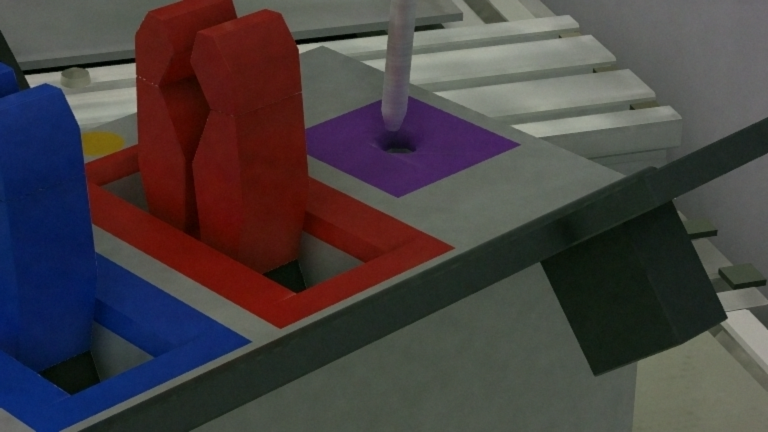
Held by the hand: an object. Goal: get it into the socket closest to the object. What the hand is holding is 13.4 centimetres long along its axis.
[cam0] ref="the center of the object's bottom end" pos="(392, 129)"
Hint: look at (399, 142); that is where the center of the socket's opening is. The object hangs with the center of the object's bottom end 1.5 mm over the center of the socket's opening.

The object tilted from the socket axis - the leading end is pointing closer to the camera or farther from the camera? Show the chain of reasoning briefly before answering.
Leading end at (392, 129)
20 mm back along its center line: (401, 33)
If it were straight, that would be at (393, 35)
The difference has a component of 2.5 px farther from the camera
At about 2.01 px/mm, that's 2.5 / 2.01 = 1.2 mm
Its tail end leans asin(1.2 / 20) = 3° that way, so its leading end points closer to the camera
Final answer: Closer
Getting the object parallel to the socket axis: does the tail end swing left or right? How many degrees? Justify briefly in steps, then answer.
Leading end at (392, 129)
20 mm back along its center line: (401, 33)
If it were straight, that would be at (393, 35)
The difference has a component of 7.0 px right
At about 5.18 px/mm, that's 7.0 / 5.18 = 1.4 mm
Its tail end leans asin(1.4 / 20) = 4° that way, so its leading end points left
Final answer: Left, 4 degrees
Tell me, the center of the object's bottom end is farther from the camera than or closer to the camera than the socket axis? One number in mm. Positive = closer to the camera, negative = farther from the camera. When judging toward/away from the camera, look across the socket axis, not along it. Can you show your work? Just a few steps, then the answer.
Leading end at (392, 129), socket at (399, 142)
Gap along the axis ≈ 1.5 mm
Pushed straight in, it lands at (392, 136)
Its miss has a component of 5.9 px farther from the camera
Scale that way ≈ 2.19 px/mm
Offset = 5.9 / 2.19 = 2.7 mm
Final answer: -2.7
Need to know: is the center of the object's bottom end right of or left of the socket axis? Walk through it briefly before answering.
Leading end at (392, 129), socket at (399, 142)
Gap along the axis ≈ 1.5 mm
Pushed straight in, it lands at (392, 136)
Its miss has a component of 7.2 px left
Scale that way ≈ 5.08 px/mm
Offset = 7.2 / 5.08 = 1.4 mm
Final answer: Left
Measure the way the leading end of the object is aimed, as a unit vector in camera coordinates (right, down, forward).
[-0.08, 0.91, 0.41]
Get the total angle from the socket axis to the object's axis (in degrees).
5 degrees
